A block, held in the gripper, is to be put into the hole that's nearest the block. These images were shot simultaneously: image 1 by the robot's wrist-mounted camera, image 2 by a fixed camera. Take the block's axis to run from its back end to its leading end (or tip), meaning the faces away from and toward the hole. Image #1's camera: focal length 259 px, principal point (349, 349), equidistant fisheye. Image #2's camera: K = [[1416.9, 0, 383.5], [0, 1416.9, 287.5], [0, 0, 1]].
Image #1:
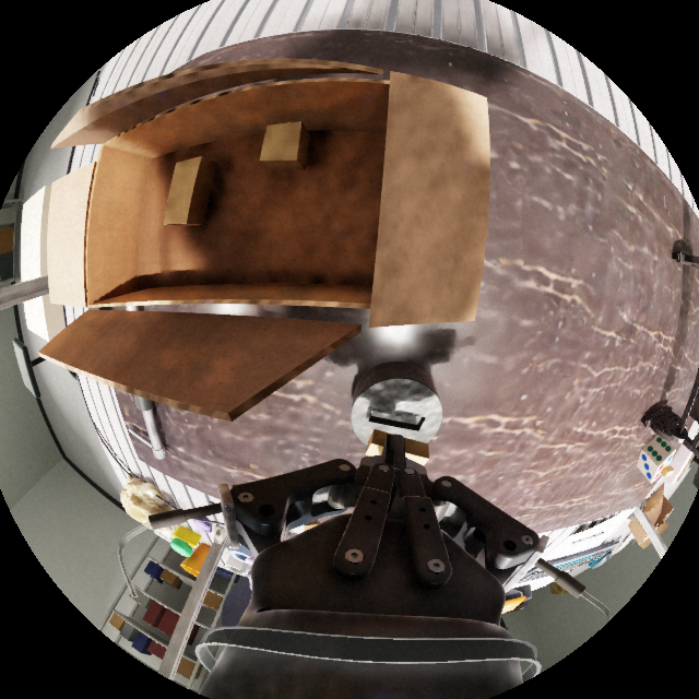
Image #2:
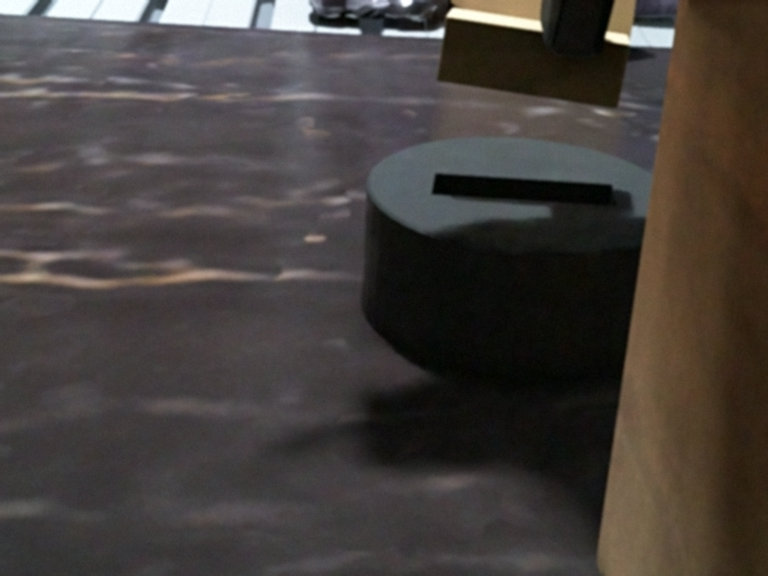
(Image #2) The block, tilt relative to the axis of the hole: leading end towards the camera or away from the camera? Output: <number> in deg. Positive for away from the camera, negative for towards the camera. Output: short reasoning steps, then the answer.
If it were straight, the block would be seen about 73° from end-on
It's seen about 79° from end-on
Its back end leans 79 - 73 = 6° away from the camera, so its leading end points towards the camera
Answer: -6
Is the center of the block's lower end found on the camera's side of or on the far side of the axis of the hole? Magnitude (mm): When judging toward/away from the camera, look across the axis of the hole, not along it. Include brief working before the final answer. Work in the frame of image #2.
Image #2: leading end at (527, 89), hole at (523, 189)
Image #1: leading end at (398, 442), hole at (397, 419)
Let g be the gap along the axis, d the offset away from image #2's camera, and s the offset to the right in image #2
s ≈ -1.4 mm
In image #2 it looks 22.7 mm out along the axis: 0.93 g + 0.36 d = 22.7
In image #1 it looks 16.4 mm out along the axis: 0.58 g + 0.73 d - 0.35 s = 16.4
Solving: g = 23.1 mm, d = 3.5 mm
Answer: Far side, 3.5 mm
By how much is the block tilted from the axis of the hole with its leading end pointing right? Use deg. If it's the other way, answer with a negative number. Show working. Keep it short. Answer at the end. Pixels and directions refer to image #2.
Leading end at (527, 89)
10 mm back along its center line: (535, 46)
If it were straight, that would be at (531, 47)
The difference has a component of 3.2 px right
At about 4.43 px/mm, that's 3.2 / 4.43 = 0.7 mm
Its back end leans asin(0.7 / 10) = 4° that way, so its leading end points left
Answer: -4
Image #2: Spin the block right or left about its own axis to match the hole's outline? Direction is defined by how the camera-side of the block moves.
Right
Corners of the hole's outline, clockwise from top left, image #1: (372, 406), (425, 417), (420, 431), (368, 421)
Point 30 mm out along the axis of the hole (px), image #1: (399, 444)
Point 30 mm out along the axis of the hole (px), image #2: (536, 65)
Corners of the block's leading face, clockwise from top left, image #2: (439, 70), (615, 98), (619, 109), (437, 81)
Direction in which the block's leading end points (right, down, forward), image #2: [-0.14, 0.93, 0.34]
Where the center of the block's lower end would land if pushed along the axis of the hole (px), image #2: (517, 183)
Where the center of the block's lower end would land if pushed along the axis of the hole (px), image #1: (397, 423)
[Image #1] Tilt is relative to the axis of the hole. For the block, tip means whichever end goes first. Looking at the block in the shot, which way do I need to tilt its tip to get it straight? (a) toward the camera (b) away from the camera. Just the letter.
b
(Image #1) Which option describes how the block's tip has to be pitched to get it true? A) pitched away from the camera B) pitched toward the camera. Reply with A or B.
A
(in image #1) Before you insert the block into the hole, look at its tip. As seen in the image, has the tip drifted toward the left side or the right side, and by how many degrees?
The right side, 6 degrees
